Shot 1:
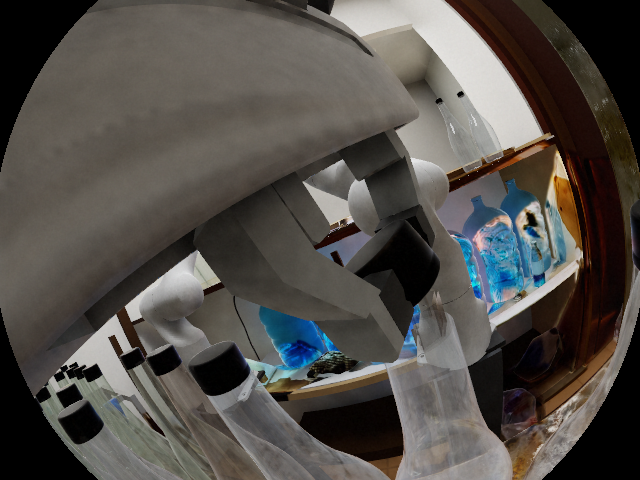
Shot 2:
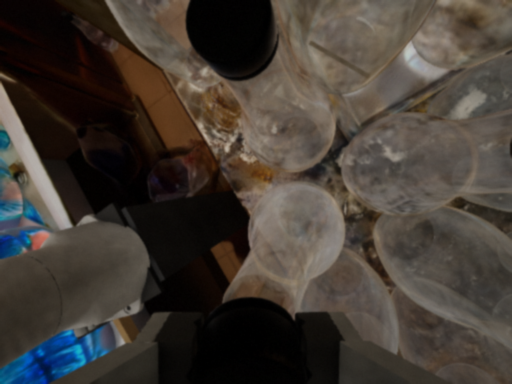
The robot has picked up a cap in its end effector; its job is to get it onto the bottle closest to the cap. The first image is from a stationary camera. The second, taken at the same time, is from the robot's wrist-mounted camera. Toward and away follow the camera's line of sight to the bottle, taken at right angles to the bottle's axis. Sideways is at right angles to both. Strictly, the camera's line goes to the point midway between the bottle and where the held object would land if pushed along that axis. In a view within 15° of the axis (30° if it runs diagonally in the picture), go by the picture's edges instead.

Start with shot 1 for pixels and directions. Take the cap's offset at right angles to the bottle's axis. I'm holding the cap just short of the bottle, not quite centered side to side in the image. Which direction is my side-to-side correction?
Leftward.
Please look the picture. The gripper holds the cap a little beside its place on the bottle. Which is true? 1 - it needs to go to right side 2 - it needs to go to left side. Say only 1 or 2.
2
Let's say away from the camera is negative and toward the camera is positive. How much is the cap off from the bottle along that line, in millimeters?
+3.1 mm
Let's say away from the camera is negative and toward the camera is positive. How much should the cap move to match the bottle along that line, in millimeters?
-3.1 mm
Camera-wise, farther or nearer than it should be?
Nearer
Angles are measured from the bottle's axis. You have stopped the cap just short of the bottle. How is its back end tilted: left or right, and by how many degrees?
Left, 20°
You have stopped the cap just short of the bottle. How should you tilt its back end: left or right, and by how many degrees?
Right, 20°
